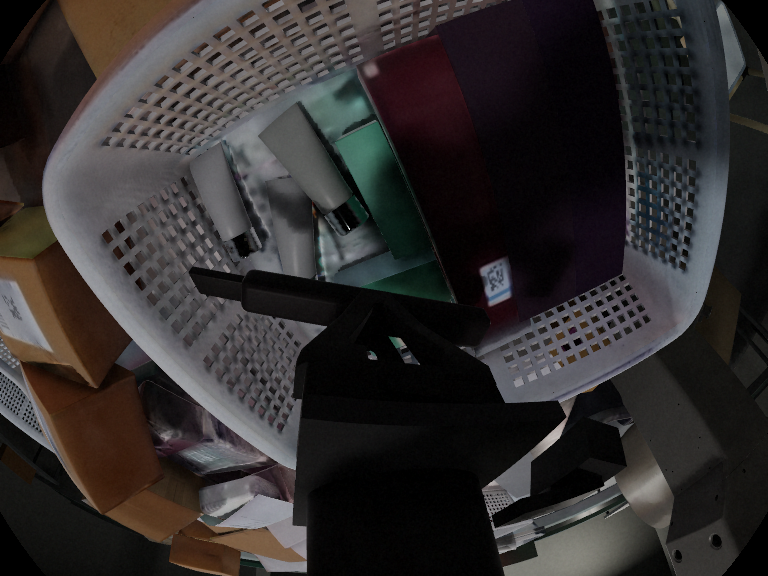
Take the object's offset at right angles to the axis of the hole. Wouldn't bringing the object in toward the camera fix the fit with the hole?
No
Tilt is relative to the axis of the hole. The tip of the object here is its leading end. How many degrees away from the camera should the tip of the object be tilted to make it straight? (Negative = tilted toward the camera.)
14.5°
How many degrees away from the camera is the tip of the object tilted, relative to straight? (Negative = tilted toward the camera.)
-14.5°
